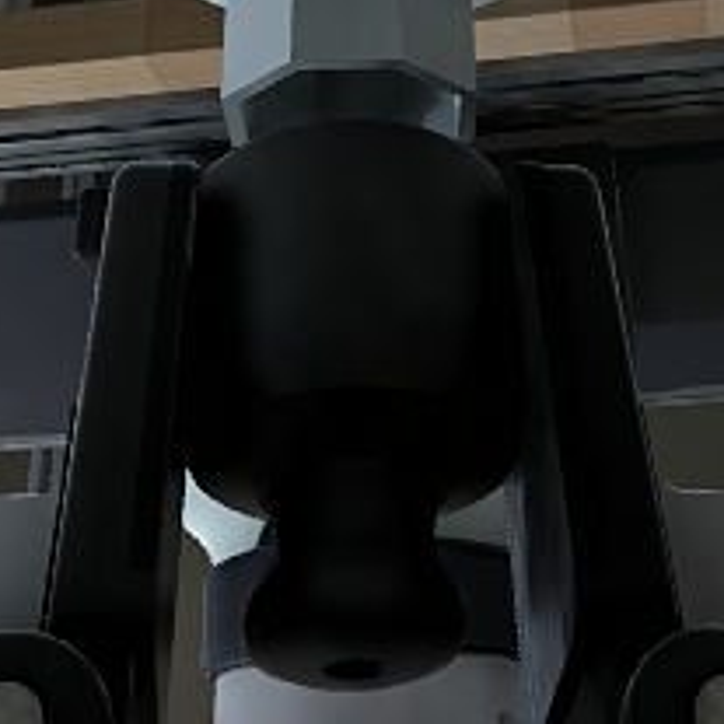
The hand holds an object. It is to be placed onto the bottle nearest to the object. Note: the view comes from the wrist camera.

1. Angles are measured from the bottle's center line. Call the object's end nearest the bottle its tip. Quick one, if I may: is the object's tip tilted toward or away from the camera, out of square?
Away
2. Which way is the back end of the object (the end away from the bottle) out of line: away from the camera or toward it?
Toward it
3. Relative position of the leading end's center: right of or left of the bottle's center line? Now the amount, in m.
0.0000 m
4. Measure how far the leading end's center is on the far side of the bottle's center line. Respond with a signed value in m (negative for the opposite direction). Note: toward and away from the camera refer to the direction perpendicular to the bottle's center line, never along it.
0.0049
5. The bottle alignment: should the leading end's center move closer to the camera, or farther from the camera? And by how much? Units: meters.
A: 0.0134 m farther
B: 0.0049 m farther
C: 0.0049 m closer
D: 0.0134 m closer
C
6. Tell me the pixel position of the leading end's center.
[351, 211]
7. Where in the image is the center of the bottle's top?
[351, 120]
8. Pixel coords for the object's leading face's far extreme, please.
[351, 295]
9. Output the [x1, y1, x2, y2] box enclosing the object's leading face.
[187, 112, 513, 295]
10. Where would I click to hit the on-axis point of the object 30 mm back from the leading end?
[354, 569]
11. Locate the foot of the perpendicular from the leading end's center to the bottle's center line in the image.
[351, 187]
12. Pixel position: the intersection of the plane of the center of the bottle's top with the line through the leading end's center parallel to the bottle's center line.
[351, 145]
